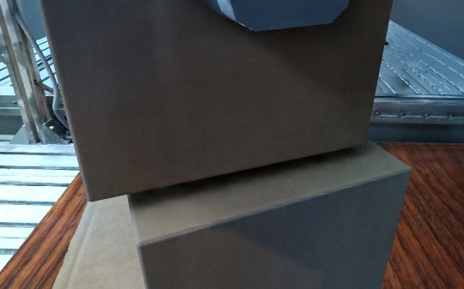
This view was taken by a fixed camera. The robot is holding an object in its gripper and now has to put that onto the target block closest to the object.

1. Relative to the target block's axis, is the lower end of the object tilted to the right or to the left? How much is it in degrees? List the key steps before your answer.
Lower end at (206, 114)
20 mm back along its center line: (204, 40)
If it were straight, that would be at (202, 40)
The difference has a component of 1.5 px to the right
At about 4.07 px/mm, that's 1.5 / 4.07 = 0.4 mm
Its top leans asin(0.4 / 20) = 1° that way, so its lower end points to the left
=> 1° left

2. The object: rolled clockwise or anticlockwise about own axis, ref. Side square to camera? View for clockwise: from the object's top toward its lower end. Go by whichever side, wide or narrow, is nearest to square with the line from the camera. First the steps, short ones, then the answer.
Across its lower end, its midline runs from (87, 131) to (303, 100)
Square to the camera, that would run from (91, 117) to (313, 110)
So it's rolled about 15° anticlockwise
=> Anticlockwise

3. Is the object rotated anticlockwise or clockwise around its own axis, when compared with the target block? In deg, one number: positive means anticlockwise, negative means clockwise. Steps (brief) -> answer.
Across its lower end, its midline runs from (87, 131) to (303, 100)
Matched to the target block, that would run from (87, 132) to (302, 99)
So it's rolled about 1° clockwise
=> -1

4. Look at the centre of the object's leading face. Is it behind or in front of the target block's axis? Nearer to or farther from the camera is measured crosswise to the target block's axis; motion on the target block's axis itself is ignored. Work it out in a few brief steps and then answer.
Lower end at (206, 114), target block at (240, 134)
Gap along the axis ≈ 3.3 mm
Pushed straight on, it lands at (207, 124)
Its miss has a component of 11.2 px away from the viewer
Scale that way ≈ 1.69 px/mm
Offset = 11.2 / 1.69 = 6.6 mm
=> Behind

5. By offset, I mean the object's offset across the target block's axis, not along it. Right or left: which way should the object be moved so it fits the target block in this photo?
right

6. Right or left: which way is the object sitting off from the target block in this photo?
left

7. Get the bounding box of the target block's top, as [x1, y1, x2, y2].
[110, 84, 415, 246]

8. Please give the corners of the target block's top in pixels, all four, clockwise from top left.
(110, 110), (288, 84), (415, 167), (135, 246)

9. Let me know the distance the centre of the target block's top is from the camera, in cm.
9.2 cm

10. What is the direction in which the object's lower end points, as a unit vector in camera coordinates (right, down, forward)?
[-0.02, 0.89, 0.46]

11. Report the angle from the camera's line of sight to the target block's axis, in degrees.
62

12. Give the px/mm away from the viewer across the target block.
1.8

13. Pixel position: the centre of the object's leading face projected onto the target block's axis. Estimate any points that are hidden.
(240, 123)

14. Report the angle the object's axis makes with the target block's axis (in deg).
1
